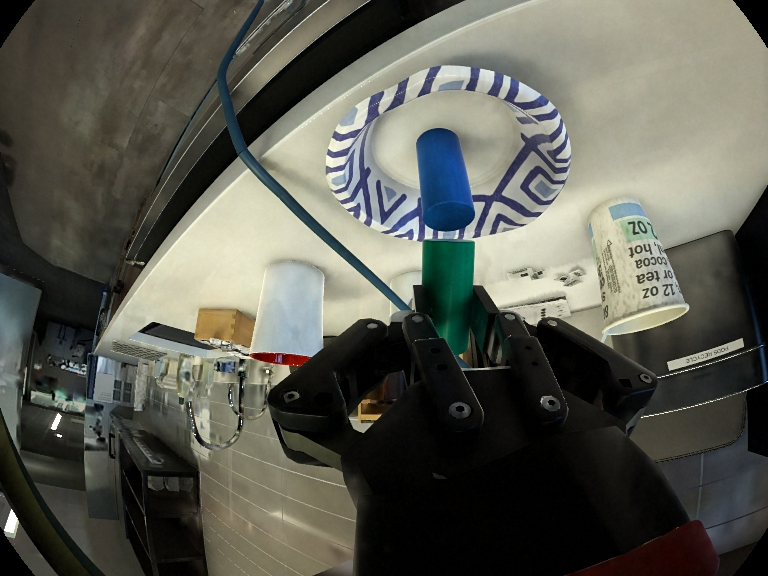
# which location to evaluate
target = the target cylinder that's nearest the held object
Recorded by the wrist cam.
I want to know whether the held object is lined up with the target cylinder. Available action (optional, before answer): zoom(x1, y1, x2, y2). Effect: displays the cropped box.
zoom(360, 140, 560, 340)
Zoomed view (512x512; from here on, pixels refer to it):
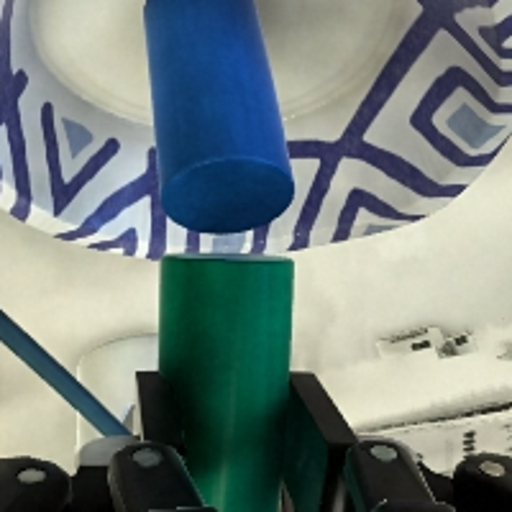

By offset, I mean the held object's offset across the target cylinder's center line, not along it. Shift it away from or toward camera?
Toward

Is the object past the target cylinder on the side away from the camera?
Yes

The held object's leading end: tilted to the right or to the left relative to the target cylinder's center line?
right

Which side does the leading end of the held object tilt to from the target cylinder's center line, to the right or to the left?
right

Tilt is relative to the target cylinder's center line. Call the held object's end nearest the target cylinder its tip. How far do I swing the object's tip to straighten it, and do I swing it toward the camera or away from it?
33°, away from the camera

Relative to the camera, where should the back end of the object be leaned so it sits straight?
Toward the camera
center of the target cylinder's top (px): (228, 200)
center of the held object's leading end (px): (227, 255)
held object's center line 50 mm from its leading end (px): (218, 484)
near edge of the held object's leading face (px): (220, 259)
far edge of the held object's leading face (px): (232, 252)
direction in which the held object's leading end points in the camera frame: [0.00, -0.98, -0.21]
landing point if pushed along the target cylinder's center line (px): (221, 205)
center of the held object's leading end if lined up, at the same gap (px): (234, 250)
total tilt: 34°
